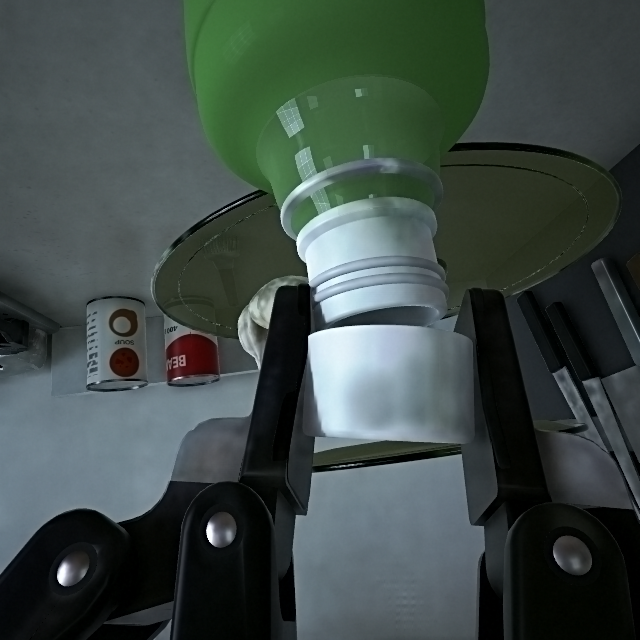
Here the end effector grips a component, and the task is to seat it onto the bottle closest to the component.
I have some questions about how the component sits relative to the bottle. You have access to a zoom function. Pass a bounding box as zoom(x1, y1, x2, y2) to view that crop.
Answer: zoom(210, 200, 510, 500)
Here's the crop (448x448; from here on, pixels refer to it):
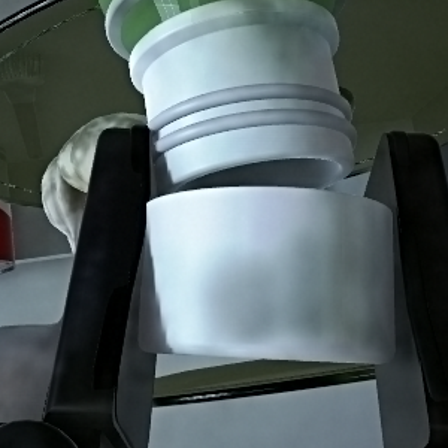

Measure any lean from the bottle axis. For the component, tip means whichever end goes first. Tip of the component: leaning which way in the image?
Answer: Right

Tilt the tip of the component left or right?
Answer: Left

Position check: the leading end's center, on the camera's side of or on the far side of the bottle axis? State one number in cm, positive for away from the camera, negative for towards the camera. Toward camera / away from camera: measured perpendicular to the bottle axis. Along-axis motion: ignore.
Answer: -0.43
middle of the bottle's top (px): (256, 187)
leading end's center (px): (263, 214)
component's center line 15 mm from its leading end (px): (262, 340)
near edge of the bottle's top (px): (250, 160)
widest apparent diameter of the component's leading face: 250 px
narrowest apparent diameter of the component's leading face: 50 px
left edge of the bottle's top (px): (159, 205)
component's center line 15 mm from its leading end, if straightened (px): (287, 339)
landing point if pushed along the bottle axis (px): (256, 179)
